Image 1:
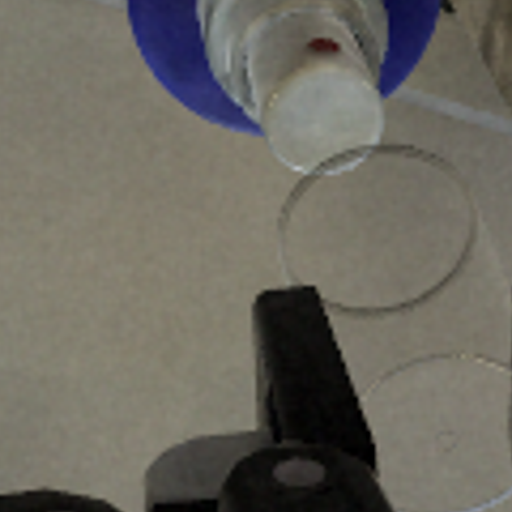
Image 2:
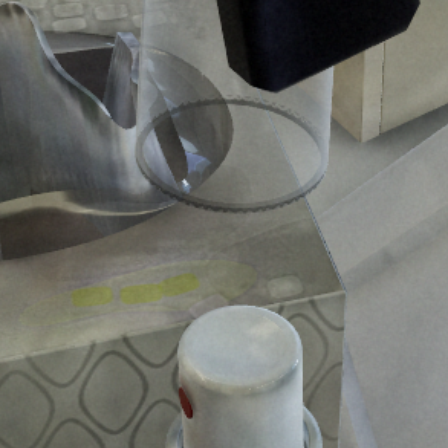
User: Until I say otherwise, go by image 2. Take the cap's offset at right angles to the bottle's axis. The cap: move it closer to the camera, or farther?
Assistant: Closer
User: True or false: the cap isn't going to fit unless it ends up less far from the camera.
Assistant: True
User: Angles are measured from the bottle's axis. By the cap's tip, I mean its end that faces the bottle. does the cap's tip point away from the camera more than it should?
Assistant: no
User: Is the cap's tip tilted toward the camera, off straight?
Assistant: Yes.
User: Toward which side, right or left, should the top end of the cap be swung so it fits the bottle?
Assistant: left
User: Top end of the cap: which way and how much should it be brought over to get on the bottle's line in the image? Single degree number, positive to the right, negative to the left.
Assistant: -4°
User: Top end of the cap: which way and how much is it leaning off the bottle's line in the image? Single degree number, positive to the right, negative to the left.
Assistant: 4°
